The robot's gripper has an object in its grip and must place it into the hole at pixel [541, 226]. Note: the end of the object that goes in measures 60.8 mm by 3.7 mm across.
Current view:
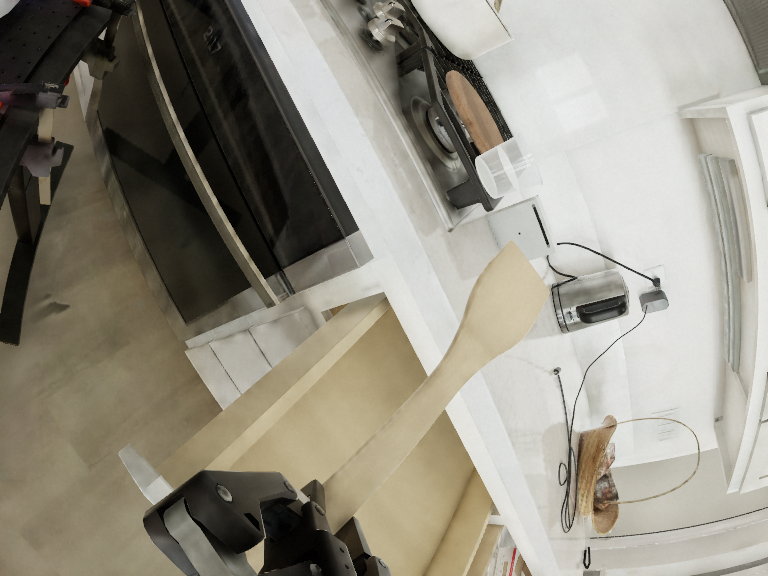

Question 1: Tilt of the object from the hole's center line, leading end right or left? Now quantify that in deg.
12 degrees right
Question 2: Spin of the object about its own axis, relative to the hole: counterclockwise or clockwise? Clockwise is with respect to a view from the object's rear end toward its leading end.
Counterclockwise
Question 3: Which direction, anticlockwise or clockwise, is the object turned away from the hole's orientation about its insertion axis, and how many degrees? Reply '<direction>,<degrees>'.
anticlockwise,16
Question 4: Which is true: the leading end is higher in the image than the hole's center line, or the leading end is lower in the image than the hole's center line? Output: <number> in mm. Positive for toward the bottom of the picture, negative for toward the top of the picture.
-15.5
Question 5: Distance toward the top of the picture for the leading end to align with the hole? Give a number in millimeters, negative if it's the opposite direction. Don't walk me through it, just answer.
-15.5
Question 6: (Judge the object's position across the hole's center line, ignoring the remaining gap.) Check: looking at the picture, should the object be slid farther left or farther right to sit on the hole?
Farther left
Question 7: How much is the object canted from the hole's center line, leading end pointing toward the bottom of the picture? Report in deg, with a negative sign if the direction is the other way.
-17
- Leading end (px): x=531, y=265
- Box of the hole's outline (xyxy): [532, 206, 549, 245]
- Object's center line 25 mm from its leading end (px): x=520, y=281
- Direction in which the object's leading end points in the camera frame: [0.65, -0.56, 0.51]
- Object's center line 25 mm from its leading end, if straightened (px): x=527, y=275
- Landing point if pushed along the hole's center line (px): x=548, y=217
